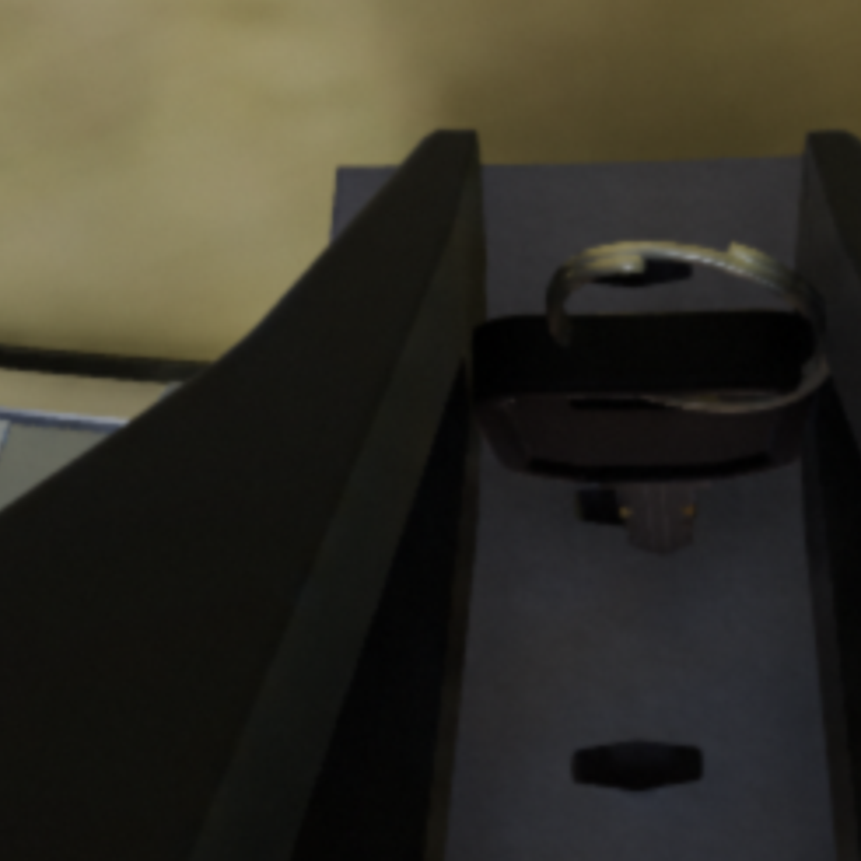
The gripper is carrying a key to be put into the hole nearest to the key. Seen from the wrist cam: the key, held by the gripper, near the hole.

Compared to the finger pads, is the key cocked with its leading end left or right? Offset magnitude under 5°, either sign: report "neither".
neither
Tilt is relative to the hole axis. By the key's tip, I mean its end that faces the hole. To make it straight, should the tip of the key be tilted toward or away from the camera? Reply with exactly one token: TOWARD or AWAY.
TOWARD
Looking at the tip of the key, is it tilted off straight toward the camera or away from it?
Away
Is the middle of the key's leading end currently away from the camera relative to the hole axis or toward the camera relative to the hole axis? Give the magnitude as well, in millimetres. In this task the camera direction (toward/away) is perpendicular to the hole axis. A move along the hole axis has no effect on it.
Toward, 5 mm
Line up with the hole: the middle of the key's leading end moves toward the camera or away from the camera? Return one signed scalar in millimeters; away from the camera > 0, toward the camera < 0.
5
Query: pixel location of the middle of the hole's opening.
[636, 504]
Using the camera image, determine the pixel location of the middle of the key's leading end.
[661, 547]
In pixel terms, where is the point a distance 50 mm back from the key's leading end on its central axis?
[635, 307]
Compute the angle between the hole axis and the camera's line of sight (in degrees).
19°
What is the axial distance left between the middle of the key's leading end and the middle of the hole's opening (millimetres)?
2 mm
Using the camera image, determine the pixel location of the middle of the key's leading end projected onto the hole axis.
[635, 497]
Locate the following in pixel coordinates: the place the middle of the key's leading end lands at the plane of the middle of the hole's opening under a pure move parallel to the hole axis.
[662, 554]
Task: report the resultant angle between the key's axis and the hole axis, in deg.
2°
